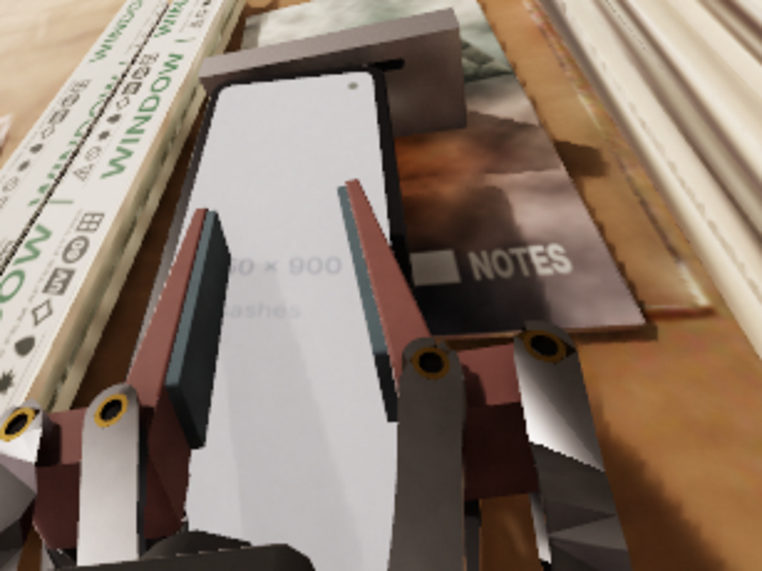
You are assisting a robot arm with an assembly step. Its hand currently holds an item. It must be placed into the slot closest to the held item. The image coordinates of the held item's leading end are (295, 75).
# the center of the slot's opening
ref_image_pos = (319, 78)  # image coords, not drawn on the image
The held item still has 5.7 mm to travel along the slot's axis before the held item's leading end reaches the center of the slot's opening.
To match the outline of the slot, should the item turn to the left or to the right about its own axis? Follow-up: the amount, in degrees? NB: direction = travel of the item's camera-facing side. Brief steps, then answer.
Across its leading end, its midline runs from (227, 83) to (368, 67)
Matched to the slot, that would run from (229, 87) to (367, 62)
So it's rolled about 5° to the right
Answer: 5° left
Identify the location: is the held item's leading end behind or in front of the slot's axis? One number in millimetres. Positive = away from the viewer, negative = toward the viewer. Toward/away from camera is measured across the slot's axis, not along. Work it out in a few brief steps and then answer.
Leading end at (295, 75), slot at (319, 78)
Gap along the axis ≈ 5.7 mm
Pushed straight in, it lands at (296, 67)
Its miss has a component of 9.3 px toward the viewer
Scale that way ≈ 1.5 px/mm
Offset = 9.3 / 1.5 = 6.2 mm
Answer: -6.2
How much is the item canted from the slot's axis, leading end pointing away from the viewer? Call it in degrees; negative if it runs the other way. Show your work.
Leading end at (295, 75)
50 mm back along its center line: (288, 153)
If it were straight, that would be at (290, 157)
The difference has a component of 3.1 px toward the viewer
At about 1.55 px/mm, that's 3.1 / 1.55 = 2.0 mm
Its rear end leans asin(2.0 / 50) = 2° that way, so its leading end points away from the viewer
Answer: 2
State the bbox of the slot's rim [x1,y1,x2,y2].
[239, 57, 406, 96]
